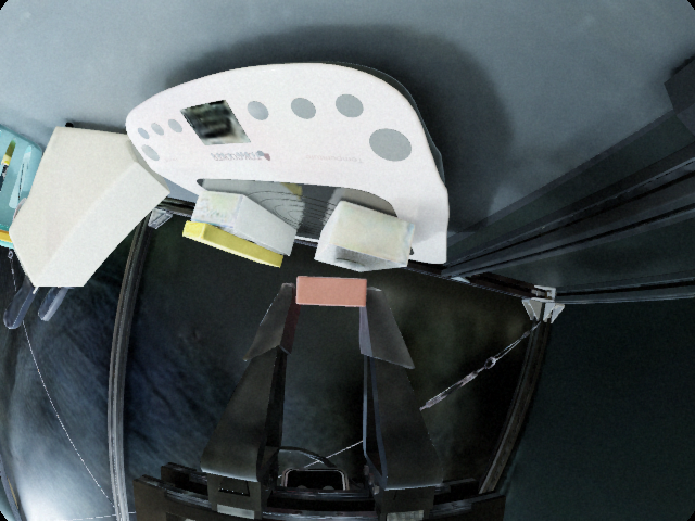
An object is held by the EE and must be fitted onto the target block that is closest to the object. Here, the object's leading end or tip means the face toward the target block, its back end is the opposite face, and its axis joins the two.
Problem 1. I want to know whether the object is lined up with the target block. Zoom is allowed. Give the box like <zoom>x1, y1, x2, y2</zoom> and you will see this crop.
<zoom>190, 130, 410, 350</zoom>
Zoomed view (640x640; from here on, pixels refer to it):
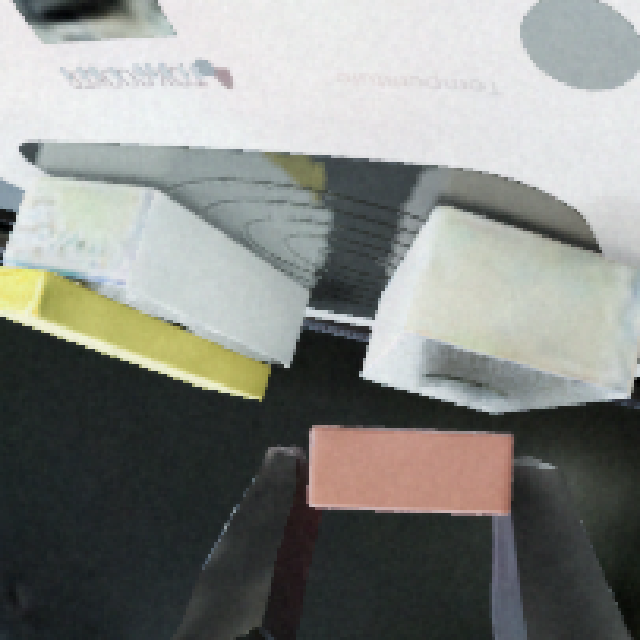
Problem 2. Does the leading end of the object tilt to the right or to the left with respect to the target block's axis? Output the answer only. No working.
Left
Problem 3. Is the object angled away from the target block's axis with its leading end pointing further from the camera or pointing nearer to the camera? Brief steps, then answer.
If it were straight, the object would be seen about 86° from end-on
It's seen about 90° from end-on
Its back end leans 90 - 86 = 4° further from the camera, so its leading end points nearer to the camera
=> Nearer
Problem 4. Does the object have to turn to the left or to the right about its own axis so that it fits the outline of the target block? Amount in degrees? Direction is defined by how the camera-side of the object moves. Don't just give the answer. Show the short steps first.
Across its leading end, its midline runs from x=337, y=424 to x=488, y=430
Matched to the target block, that would run from x=337, y=424 to x=486, y=430
So it's rolled about 9° to the left
=> 9° right
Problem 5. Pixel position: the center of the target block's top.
x=466, y=389
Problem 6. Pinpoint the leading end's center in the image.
x=412, y=427
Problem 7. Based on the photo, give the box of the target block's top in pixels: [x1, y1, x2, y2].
[360, 344, 619, 416]
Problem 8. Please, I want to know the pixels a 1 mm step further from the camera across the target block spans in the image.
0.7
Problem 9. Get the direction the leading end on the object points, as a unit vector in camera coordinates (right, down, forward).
[0.04, -1.00, 0.06]
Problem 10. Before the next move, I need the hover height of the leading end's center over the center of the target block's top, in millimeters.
10.5
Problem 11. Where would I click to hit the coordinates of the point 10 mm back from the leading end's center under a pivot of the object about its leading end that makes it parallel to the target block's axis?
x=398, y=486
